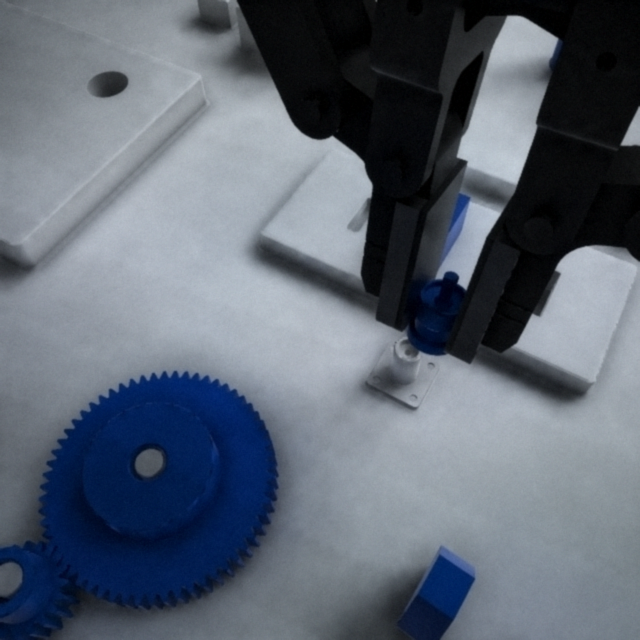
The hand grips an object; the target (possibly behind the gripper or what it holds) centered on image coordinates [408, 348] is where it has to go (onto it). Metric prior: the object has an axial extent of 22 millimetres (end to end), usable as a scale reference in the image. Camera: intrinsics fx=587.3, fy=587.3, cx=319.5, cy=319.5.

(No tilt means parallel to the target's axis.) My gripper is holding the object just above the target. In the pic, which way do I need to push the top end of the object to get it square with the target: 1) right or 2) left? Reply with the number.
2

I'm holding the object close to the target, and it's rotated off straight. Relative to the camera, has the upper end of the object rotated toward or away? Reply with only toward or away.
away

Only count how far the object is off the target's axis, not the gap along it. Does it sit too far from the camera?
No.

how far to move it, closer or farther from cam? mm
farther, 3.8 mm

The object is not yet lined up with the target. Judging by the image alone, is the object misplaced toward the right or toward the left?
Toward the right
